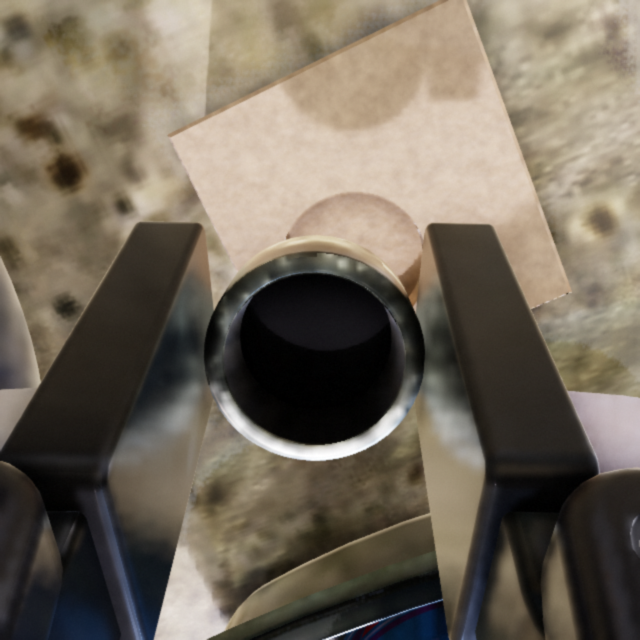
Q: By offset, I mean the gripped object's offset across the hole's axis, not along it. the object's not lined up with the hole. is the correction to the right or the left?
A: to the right
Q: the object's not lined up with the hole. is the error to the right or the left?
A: to the left
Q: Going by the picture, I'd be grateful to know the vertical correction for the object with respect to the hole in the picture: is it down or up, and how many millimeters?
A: Up, 1.2 mm
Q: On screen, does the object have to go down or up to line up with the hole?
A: Up
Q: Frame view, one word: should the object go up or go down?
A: up
